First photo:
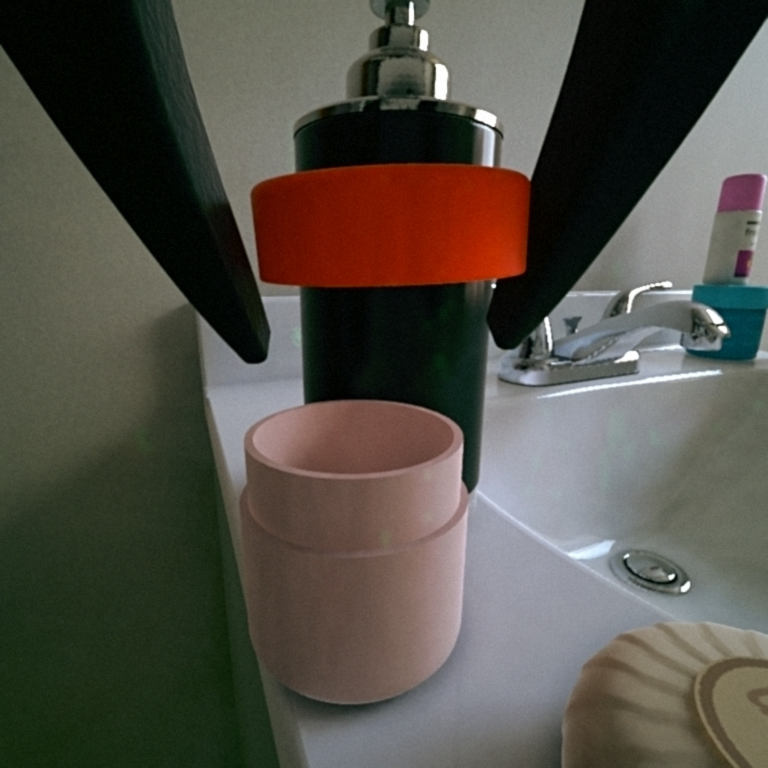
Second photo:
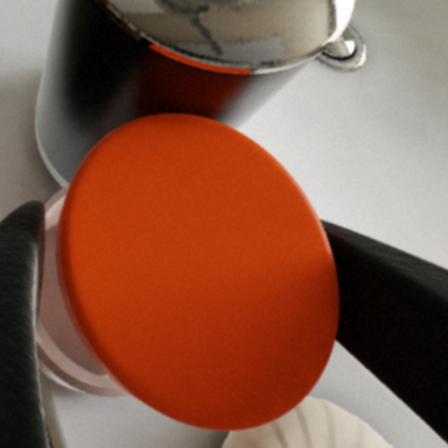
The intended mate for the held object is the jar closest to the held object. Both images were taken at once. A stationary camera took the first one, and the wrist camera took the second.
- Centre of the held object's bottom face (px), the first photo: [391, 274]
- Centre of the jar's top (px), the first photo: [355, 430]
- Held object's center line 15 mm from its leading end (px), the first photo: [389, 198]
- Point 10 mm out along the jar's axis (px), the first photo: [354, 389]
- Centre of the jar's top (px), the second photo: [111, 272]
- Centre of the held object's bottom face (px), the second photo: [176, 256]
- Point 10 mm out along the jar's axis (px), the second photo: [118, 267]
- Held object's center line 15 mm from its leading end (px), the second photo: [193, 248]
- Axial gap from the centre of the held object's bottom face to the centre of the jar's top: 35.9 mm
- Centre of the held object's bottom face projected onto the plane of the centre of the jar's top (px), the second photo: [140, 277]
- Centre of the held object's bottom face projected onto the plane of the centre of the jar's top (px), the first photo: [389, 431]
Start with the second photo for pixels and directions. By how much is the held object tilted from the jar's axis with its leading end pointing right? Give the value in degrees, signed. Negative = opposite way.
3
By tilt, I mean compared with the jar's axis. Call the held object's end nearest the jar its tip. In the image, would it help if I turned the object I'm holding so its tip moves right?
No
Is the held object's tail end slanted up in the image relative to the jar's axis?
No
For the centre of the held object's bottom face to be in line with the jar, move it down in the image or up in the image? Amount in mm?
Up, 1.2 mm
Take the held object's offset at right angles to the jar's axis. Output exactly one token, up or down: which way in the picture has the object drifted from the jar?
down
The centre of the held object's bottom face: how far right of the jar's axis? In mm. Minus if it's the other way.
8.1
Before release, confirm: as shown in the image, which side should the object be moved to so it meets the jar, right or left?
Left
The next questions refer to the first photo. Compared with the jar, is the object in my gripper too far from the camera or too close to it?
It's too close to the camera.
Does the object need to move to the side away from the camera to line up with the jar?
Yes
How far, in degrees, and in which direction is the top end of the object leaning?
3° to the left
